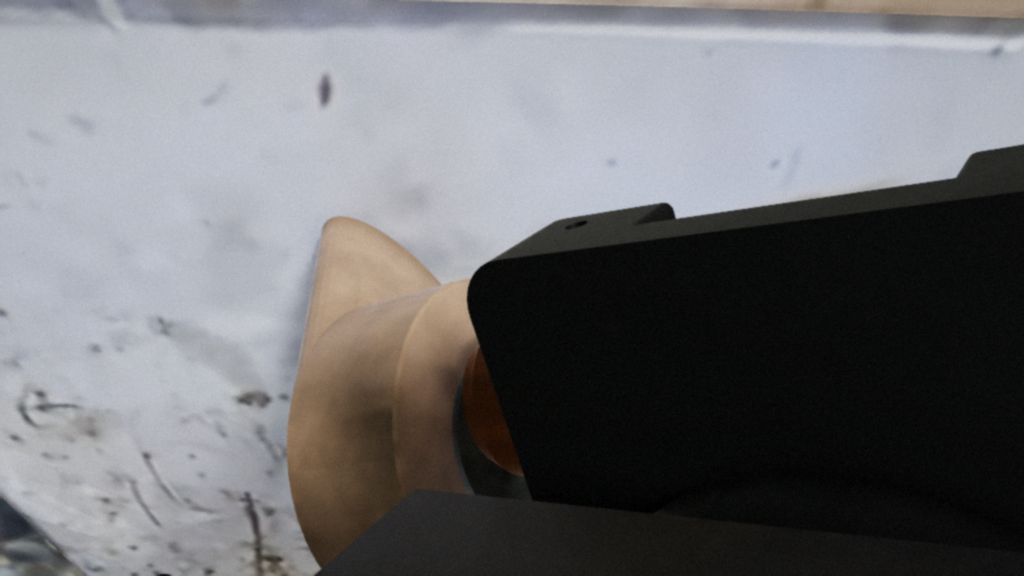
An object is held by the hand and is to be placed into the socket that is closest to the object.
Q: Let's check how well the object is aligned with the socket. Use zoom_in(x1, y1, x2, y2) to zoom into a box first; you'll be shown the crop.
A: zoom_in(230, 216, 590, 576)
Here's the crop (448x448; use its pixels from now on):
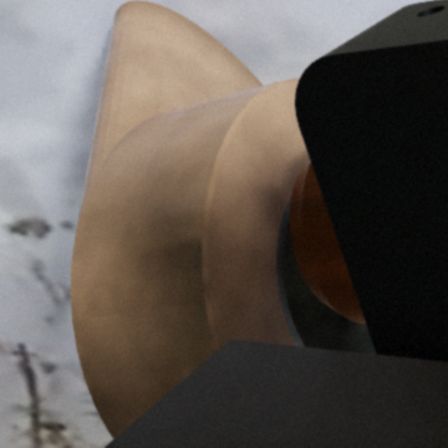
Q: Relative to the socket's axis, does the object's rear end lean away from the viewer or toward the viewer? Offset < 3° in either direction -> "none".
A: none
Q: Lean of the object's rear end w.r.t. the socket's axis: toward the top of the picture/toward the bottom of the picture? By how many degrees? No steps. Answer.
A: down, 1°
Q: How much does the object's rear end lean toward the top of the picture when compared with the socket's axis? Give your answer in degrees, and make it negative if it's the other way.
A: -1
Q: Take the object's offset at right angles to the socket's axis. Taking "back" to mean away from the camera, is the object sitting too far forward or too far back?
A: too far forward
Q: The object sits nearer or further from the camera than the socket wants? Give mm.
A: Nearer, 12 mm.
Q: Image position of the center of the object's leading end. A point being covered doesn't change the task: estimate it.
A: (336, 230)
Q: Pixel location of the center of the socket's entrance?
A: (340, 277)
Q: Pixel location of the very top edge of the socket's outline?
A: (325, 183)
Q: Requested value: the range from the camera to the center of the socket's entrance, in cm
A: 22.1 cm
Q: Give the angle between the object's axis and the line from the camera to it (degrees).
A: 56°
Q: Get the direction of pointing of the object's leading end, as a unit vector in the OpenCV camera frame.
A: [-0.83, 0.19, 0.53]
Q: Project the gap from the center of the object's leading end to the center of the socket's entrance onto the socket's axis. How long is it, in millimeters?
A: 9 mm
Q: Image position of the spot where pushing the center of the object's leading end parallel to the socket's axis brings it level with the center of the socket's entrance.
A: (299, 236)
